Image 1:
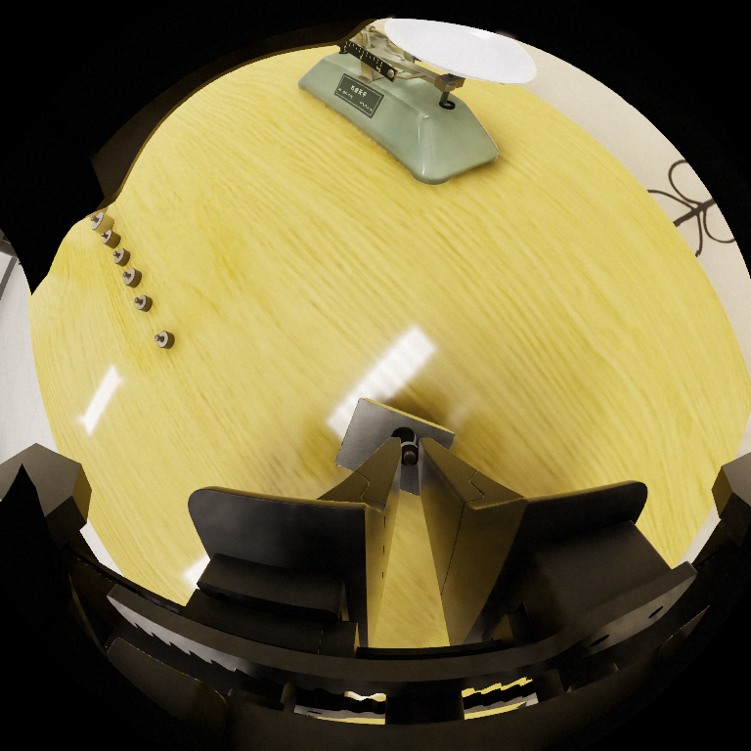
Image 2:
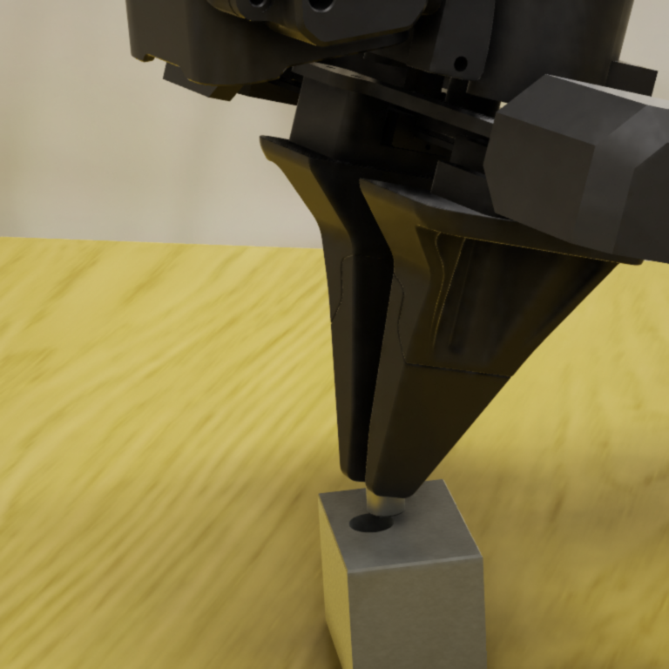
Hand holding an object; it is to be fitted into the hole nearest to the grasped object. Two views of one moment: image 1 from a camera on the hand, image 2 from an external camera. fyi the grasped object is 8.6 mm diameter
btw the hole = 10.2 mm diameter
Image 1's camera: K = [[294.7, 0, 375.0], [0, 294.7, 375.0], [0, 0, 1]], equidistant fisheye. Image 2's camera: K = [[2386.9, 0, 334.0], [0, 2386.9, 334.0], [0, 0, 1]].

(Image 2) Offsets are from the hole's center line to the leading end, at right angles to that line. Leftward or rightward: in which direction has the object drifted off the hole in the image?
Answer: Rightward

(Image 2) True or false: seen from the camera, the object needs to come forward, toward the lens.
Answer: True
